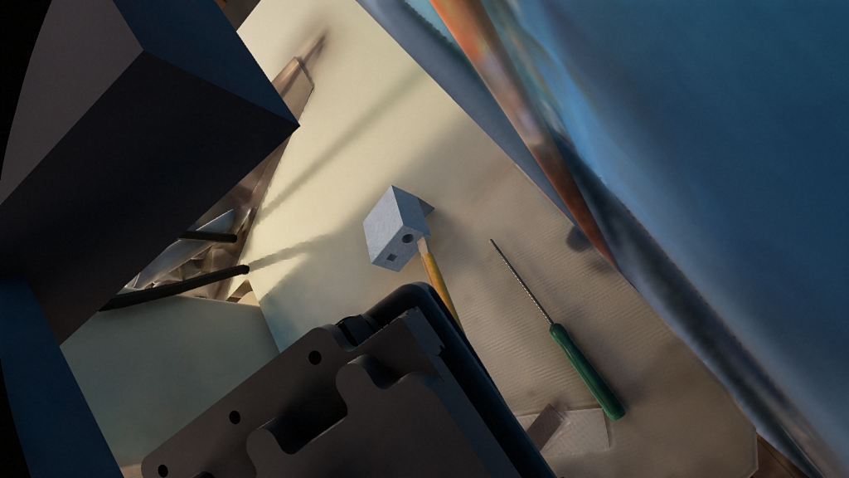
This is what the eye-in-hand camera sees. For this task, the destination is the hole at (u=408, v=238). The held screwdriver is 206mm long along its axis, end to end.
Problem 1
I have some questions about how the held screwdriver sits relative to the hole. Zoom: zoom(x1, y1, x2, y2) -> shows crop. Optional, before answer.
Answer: zoom(370, 210, 470, 310)
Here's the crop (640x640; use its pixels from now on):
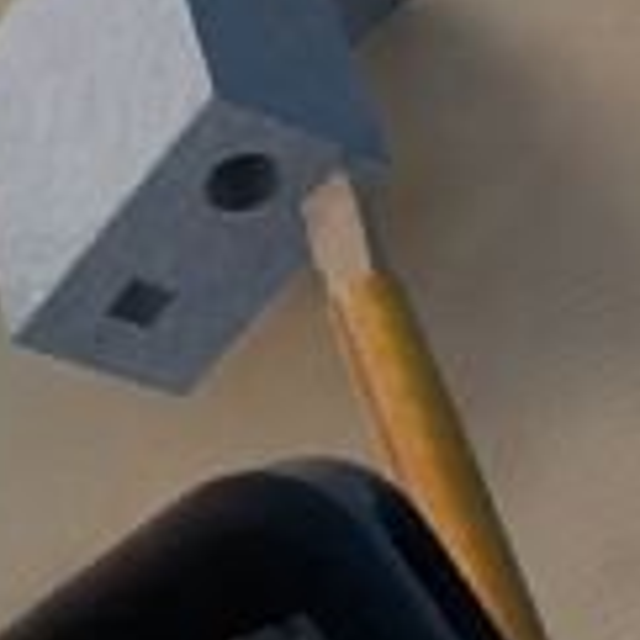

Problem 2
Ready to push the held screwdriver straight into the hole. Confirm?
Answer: Not yet. Swing the held screwdriver's tail end 4° left, pivoting on its leading end. Move the held screwdriver 7.0 mm left and 1.7 mm closer to the camera. Then guide it straight in.

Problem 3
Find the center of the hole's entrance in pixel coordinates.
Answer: (243, 182)

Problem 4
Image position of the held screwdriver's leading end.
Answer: (324, 187)

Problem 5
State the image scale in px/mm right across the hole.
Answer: 10.8

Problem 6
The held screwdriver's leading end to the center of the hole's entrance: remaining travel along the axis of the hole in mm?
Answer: 2.1 mm

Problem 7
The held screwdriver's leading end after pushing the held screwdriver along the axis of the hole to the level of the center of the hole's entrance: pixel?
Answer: (319, 171)

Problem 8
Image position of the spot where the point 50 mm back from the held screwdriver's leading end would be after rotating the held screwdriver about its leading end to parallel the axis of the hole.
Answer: (465, 609)
